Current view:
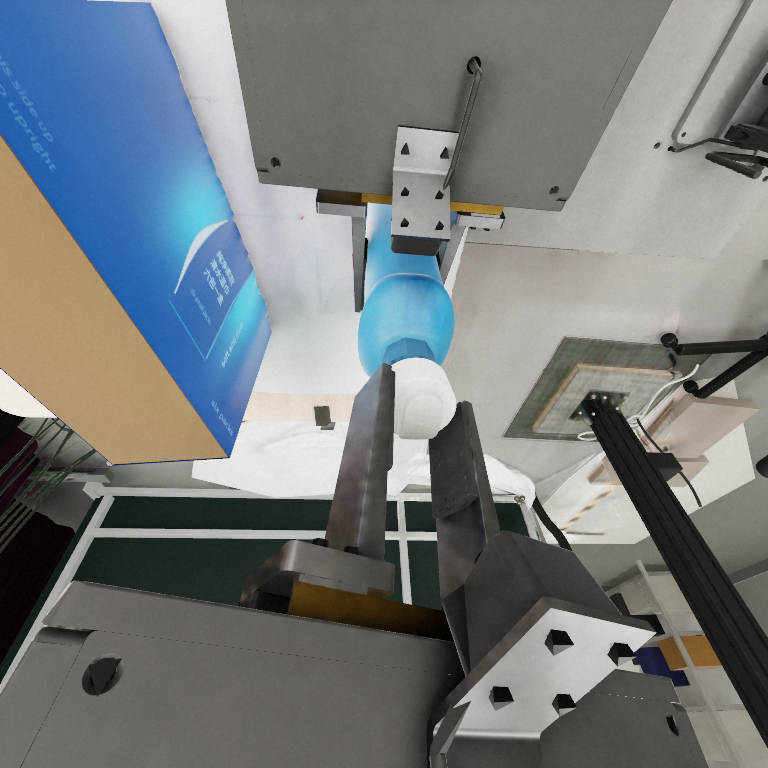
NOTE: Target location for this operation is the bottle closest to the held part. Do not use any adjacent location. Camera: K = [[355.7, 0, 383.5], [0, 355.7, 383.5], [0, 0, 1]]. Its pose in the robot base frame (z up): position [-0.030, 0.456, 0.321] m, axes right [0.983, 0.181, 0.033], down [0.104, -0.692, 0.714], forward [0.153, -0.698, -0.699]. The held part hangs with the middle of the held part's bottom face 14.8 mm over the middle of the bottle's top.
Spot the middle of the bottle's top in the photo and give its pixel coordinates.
(410, 374)
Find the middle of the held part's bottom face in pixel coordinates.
(412, 387)
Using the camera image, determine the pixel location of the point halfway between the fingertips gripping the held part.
(413, 401)
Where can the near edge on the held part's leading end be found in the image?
(409, 358)
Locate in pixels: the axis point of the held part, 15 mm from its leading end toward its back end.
(417, 408)
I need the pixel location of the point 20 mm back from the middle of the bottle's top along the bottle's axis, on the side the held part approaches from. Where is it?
(413, 404)
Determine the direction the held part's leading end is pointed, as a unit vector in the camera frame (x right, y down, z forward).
[-0.07, -0.58, 0.81]
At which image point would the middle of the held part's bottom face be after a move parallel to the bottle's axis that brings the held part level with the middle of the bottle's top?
(410, 365)
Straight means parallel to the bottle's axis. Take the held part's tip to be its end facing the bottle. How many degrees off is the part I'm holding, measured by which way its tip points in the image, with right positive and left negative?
-3°
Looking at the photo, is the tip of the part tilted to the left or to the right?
To the left.
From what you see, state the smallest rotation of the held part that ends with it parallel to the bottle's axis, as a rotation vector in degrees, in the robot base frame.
[10, 0, 0]
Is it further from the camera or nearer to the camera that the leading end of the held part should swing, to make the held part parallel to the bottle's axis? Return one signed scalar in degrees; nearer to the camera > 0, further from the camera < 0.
10
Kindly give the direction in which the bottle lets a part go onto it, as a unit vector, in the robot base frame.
[0.00, 0.00, -1.00]
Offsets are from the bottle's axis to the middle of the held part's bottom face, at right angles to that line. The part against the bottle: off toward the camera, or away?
toward the camera
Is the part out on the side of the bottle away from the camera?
No
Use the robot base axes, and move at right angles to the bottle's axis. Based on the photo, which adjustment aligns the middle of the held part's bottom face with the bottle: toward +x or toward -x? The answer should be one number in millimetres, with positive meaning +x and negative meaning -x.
1
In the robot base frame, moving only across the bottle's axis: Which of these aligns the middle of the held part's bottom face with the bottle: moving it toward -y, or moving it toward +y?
-y
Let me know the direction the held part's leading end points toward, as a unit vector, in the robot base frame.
[0.00, -0.18, -0.98]
